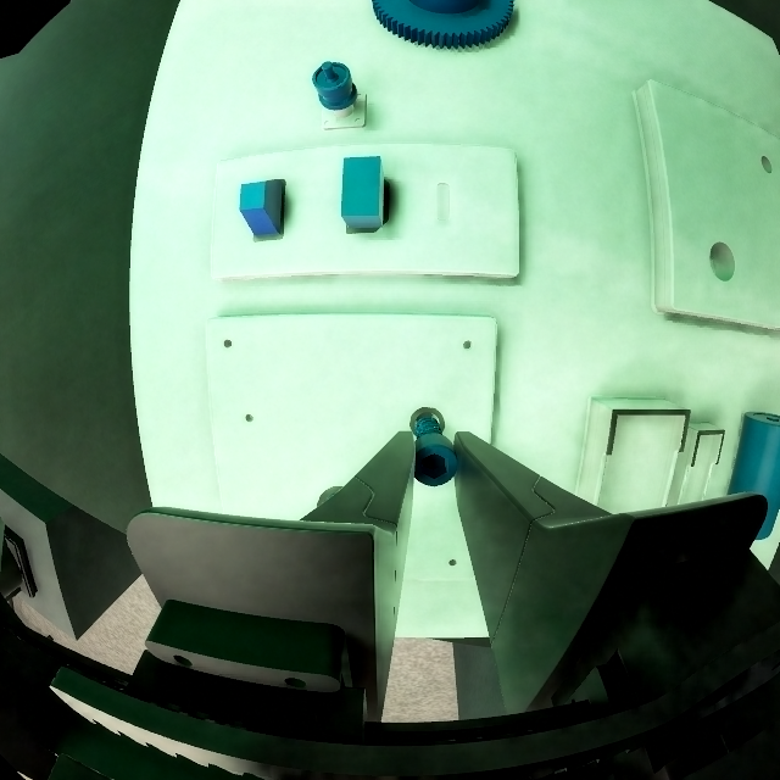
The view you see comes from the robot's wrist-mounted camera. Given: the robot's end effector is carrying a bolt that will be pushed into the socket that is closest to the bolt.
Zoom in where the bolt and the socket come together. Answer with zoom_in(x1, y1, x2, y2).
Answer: zoom_in(350, 370, 480, 500)
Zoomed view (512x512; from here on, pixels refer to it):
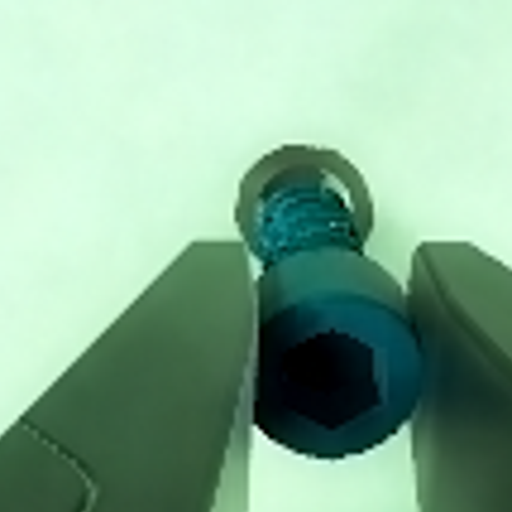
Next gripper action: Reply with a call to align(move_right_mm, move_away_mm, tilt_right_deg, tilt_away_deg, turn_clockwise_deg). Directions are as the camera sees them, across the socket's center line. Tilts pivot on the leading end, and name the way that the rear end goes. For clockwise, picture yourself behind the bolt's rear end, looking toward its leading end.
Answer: align(0.1, 2.2, -1, -6, 0)
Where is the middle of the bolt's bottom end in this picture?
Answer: (304, 226)
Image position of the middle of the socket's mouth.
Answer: (303, 211)
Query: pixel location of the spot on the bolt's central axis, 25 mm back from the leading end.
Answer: (326, 362)
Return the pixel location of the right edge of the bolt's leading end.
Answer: (353, 220)
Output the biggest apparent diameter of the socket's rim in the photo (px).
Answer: 95 px
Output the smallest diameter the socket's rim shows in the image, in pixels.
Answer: 91 px
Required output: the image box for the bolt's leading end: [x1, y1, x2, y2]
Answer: [256, 180, 353, 270]
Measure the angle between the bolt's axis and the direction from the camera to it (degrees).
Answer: 22.6°
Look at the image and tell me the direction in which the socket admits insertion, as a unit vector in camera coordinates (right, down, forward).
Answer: [0.06, -0.18, 0.98]
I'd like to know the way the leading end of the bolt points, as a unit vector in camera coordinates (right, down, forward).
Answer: [0.03, -0.29, 0.96]
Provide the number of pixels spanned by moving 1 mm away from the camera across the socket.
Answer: 10.5
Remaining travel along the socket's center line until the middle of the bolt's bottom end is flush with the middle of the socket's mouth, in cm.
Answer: 1.22 cm
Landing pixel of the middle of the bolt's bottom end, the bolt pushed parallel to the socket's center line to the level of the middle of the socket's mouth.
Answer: (300, 189)
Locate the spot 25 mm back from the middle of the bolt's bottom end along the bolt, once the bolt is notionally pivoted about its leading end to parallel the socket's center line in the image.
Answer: (315, 327)
